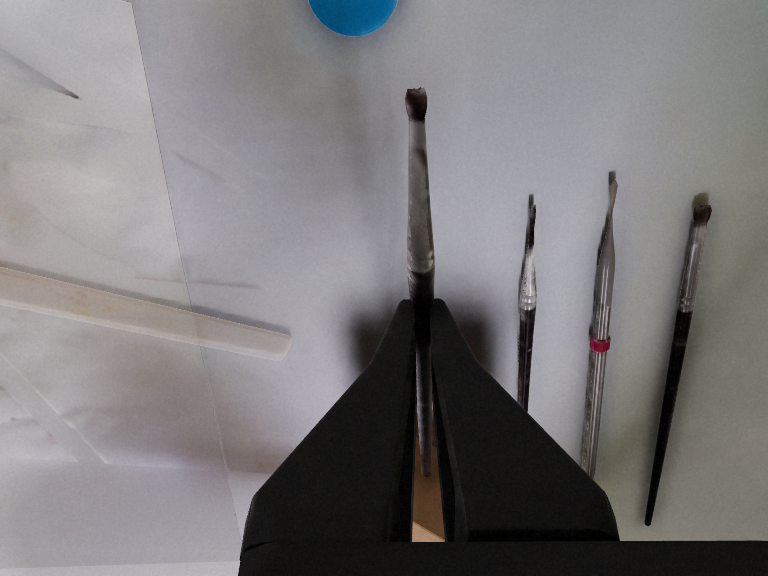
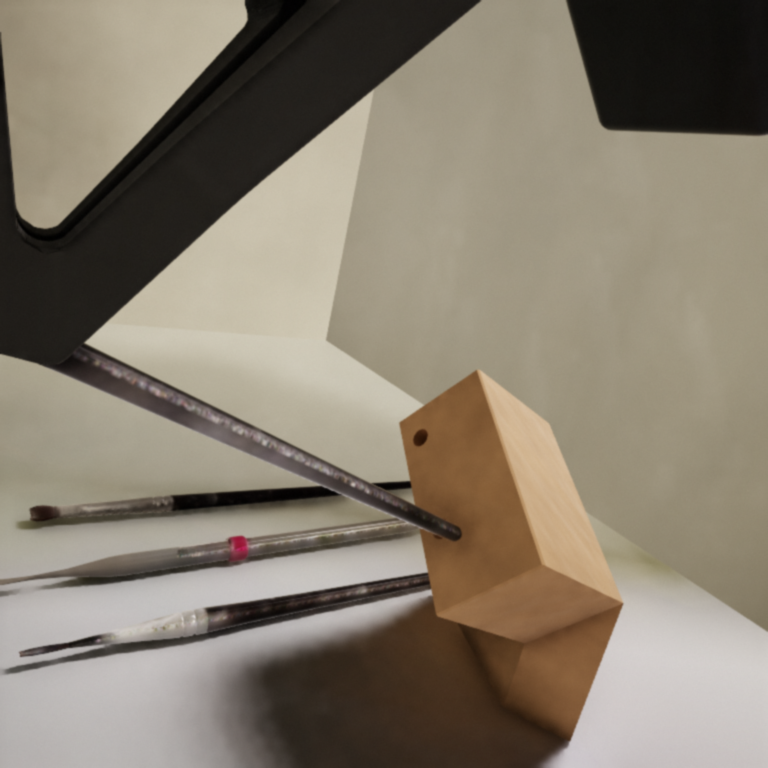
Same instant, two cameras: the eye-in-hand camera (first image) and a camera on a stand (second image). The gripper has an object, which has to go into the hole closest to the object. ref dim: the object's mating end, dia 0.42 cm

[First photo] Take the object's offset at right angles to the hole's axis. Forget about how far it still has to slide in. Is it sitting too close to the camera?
Yes
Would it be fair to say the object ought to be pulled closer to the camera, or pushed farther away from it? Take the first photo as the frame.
pushed
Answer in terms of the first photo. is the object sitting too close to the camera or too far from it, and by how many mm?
too close to the camera, 2.7 mm
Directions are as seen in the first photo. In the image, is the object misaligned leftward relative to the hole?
Yes
